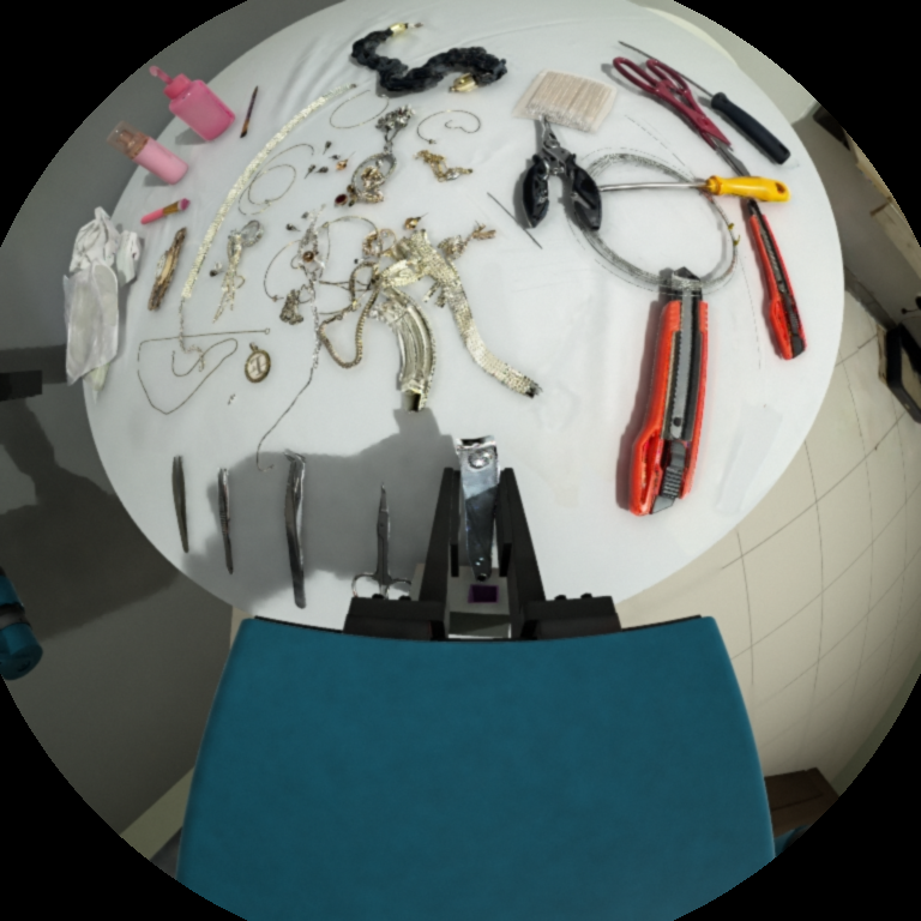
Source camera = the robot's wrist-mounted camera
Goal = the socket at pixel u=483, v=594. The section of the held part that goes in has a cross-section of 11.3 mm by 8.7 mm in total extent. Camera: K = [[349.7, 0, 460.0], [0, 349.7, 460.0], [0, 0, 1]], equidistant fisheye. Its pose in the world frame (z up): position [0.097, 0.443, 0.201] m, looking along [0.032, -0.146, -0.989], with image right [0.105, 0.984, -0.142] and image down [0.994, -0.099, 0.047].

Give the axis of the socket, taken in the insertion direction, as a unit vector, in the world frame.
[0.87, -0.11, -0.48]

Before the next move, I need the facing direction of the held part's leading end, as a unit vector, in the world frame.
[0.93, -0.11, -0.36]

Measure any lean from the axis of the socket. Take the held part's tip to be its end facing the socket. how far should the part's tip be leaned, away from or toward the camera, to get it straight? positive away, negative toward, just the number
+7.4°

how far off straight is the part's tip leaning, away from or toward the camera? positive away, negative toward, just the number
-7.4°

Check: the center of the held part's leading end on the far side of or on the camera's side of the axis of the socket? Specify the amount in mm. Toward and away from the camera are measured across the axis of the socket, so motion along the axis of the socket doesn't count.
far side, 9.6 mm

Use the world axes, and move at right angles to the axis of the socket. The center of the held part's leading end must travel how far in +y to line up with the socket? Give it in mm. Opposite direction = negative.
+1.4

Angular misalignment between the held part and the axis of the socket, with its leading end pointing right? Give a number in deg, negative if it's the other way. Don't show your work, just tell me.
-0.4

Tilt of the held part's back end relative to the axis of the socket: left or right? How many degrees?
right, 0.4°

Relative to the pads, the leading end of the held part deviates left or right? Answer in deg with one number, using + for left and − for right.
-2.5

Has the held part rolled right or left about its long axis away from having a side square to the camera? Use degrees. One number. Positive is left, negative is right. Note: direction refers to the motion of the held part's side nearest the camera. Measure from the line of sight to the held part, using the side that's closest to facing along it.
-0.9
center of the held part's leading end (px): [481, 578]
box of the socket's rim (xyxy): [469, 585, 497, 603]
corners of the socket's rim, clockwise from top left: [471, 585], [497, 586], [496, 603], [469, 601]
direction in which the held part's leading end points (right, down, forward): [0.04, 0.91, 0.40]
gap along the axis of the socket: 1.0 mm
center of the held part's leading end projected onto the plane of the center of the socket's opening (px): [481, 579]
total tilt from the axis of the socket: 7.4°
